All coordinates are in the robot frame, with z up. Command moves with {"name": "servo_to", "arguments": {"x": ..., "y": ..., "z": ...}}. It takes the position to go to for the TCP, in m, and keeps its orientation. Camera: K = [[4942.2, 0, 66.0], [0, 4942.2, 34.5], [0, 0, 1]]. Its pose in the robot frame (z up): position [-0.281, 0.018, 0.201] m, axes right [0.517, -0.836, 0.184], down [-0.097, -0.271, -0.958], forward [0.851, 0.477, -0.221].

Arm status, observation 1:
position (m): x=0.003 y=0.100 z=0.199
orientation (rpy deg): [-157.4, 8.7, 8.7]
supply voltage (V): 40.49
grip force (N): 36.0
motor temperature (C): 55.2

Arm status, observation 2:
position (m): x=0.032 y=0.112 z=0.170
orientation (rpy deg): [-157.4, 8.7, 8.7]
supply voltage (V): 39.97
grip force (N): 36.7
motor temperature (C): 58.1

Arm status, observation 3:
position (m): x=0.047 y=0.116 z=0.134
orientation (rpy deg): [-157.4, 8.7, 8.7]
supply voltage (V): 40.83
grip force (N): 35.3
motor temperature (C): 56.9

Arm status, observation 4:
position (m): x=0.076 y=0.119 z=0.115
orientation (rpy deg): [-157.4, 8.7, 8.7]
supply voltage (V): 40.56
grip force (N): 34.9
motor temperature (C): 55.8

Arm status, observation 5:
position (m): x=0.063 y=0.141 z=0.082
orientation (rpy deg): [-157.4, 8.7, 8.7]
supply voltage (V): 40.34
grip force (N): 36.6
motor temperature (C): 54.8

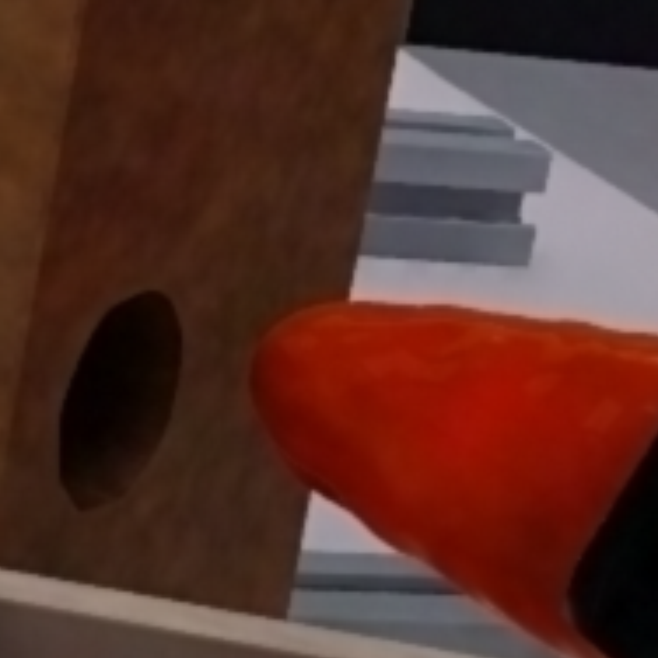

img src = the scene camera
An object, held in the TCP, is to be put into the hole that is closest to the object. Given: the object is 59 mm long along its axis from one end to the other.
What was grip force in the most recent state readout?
36.6 N
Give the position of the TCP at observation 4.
x=0.076 y=0.119 z=0.115
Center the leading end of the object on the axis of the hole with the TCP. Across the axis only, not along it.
{"name": "servo_to", "arguments": {"x": 0.056, "y": 0.141, "z": 0.077}}
